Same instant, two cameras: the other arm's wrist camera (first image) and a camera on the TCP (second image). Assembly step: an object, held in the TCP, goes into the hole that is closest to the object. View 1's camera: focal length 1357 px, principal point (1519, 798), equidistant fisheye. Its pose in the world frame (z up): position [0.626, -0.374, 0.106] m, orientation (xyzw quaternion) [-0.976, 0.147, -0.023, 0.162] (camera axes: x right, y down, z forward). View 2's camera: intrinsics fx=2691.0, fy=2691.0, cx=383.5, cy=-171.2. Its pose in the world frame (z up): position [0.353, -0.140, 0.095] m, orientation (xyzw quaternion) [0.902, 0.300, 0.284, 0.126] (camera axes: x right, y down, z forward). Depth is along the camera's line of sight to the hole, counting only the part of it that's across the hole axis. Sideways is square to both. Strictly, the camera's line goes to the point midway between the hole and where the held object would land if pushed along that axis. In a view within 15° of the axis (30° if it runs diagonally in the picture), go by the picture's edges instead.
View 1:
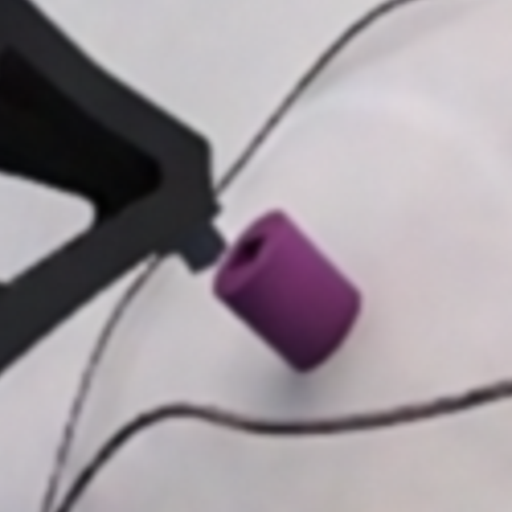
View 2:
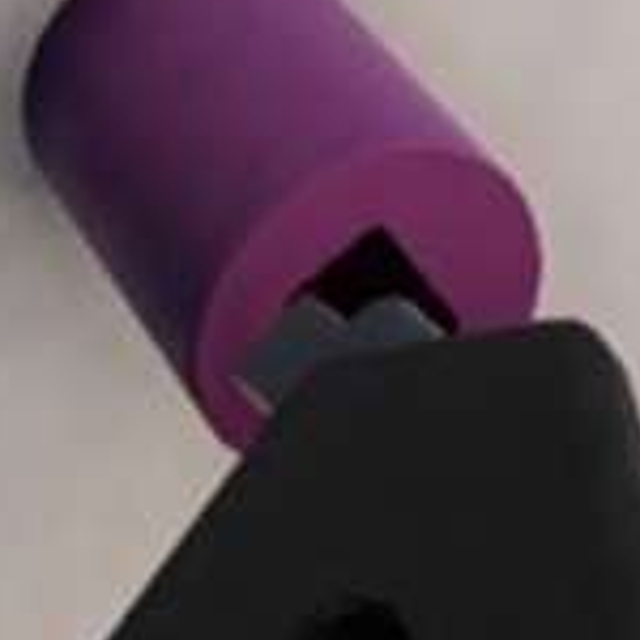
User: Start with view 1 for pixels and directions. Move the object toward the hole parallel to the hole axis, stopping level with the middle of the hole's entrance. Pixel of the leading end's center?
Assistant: (226, 275)

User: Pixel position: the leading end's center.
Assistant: (211, 260)

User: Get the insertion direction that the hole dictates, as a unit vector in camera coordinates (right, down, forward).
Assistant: [0.00, 0.32, 0.95]

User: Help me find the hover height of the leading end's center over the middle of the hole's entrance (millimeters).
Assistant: 4.9 mm

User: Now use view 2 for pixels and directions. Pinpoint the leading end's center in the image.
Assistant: (310, 377)

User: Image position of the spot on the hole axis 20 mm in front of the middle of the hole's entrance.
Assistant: (562, 554)

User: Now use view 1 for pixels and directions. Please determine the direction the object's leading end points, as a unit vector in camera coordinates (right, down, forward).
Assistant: [0.01, 0.46, 0.89]

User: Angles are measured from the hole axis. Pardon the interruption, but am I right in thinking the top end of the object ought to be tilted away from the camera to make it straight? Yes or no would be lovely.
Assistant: No

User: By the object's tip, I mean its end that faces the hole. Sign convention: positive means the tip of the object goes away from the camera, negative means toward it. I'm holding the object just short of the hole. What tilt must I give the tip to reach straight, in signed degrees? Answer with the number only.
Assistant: 5

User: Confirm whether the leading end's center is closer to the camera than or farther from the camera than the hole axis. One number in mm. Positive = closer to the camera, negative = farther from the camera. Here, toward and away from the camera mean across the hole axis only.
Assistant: -1.4

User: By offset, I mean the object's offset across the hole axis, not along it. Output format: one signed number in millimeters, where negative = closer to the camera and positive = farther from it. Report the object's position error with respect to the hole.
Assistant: 1.4

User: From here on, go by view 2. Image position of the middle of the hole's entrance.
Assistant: (373, 317)

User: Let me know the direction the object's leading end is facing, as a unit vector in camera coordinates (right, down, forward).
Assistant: [-0.55, -0.29, 0.78]

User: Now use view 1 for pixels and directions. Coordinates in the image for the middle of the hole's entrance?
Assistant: (247, 252)

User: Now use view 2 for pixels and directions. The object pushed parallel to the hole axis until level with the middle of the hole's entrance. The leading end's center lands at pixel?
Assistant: (271, 323)

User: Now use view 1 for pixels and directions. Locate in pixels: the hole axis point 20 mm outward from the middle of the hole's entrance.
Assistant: (185, 188)

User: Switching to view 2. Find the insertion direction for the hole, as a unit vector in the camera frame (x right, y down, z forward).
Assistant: [-0.44, -0.40, 0.81]

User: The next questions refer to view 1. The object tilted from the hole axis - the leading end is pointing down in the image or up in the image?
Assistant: down

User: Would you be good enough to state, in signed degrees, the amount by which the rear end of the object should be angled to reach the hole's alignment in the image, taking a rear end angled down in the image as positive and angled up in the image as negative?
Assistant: +7°
